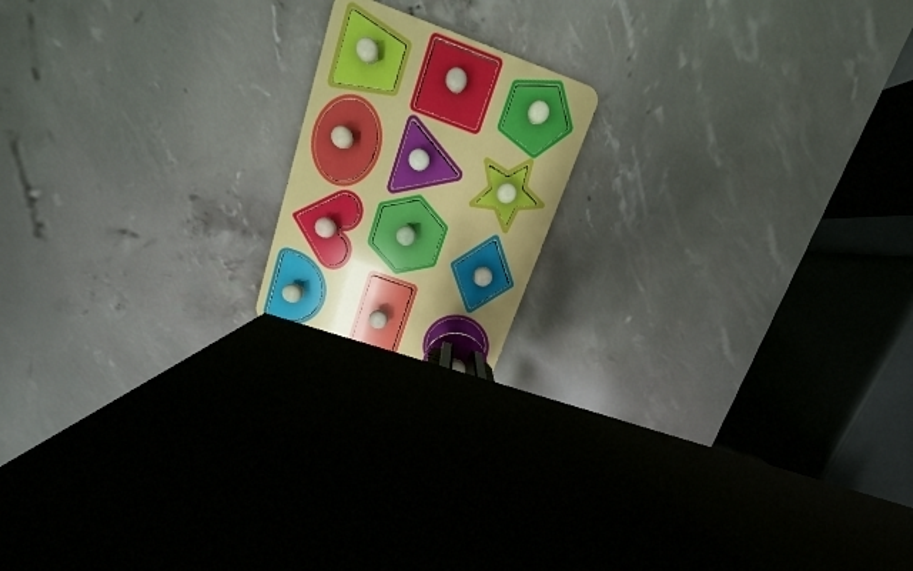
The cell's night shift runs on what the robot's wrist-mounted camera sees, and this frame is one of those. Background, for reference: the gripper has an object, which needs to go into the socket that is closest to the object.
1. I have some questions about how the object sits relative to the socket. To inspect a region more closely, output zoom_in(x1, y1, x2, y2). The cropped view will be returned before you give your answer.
zoom_in(380, 270, 530, 420)
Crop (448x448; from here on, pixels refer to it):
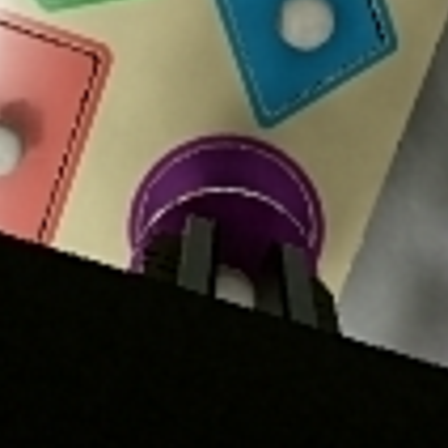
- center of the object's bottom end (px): (223, 281)
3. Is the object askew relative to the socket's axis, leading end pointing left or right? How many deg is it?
1.9 degrees left
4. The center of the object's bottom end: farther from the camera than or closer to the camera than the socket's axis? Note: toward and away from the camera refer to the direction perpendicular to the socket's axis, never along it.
farther
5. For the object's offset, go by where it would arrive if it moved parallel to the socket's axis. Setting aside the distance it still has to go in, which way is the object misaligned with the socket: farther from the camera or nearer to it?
Farther
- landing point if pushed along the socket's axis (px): (223, 238)
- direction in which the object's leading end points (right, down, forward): [-0.04, -0.08, 1.00]
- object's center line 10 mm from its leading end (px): (224, 297)
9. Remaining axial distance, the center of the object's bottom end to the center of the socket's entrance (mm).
Hard to tell from this far: roughly 22 to 47 mm. A closer look would settle it.
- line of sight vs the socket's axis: 20.3 degrees
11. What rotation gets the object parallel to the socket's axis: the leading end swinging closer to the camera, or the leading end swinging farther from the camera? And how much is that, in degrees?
4.4 degrees closer
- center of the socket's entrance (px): (226, 230)
